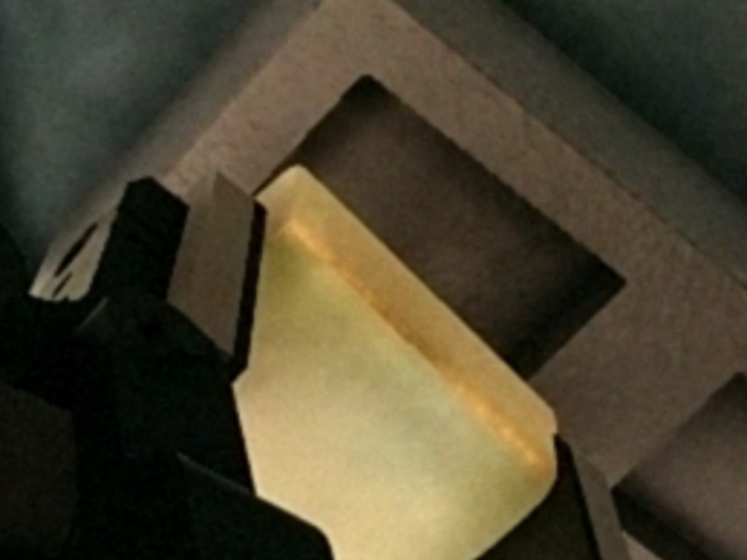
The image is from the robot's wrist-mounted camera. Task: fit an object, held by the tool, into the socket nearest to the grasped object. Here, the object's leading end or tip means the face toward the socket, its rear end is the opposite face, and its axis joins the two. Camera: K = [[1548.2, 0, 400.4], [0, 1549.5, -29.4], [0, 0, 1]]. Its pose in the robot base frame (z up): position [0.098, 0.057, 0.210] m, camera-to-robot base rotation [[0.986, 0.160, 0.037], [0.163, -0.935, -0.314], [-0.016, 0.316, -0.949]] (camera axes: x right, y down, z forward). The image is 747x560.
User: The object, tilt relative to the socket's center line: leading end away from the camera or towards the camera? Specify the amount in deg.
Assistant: 1.0° away
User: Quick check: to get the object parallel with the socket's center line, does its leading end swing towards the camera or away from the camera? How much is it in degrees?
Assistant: 1.0° towards
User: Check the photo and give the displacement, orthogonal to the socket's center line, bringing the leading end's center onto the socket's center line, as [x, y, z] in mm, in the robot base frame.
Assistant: [8.6, 0.9, 0.0]
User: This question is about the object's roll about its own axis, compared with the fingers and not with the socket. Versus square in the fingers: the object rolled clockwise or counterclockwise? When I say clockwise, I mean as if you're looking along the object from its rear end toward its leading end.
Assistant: Clockwise
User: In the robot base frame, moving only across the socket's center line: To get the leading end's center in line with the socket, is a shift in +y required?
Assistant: Yes
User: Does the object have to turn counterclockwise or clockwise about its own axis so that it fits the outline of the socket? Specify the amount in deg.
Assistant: 6.4° counterclockwise
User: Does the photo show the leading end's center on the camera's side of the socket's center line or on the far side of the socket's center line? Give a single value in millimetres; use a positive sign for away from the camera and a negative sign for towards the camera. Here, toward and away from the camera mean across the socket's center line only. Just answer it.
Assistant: -0.1
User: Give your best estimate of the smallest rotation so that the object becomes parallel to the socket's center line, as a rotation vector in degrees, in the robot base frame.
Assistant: [1, 0, 0]
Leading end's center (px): (348, 349)
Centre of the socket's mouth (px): (426, 254)
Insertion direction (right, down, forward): [0.02, -0.32, 0.95]
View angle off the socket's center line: 28.8°
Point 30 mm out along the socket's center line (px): (426, 392)
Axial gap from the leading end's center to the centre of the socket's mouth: 22.5 mm
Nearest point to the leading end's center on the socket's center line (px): (426, 353)
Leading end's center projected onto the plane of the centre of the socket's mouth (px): (357, 250)
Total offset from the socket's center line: 8.6 mm
